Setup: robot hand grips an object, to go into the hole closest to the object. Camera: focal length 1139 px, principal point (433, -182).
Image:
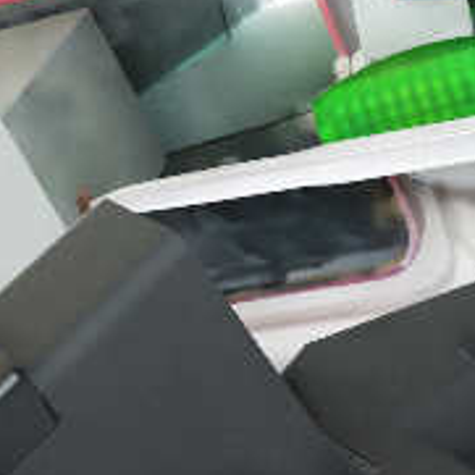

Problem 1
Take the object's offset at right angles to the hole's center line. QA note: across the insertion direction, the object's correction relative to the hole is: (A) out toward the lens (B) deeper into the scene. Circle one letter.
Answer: B

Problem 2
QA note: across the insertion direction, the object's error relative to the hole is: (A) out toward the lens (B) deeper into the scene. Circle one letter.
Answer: A

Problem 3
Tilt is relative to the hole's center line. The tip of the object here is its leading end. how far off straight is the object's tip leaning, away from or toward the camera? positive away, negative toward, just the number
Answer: +11°

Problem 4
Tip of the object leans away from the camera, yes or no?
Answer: Yes

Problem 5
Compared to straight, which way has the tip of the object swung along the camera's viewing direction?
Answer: Away from the camera
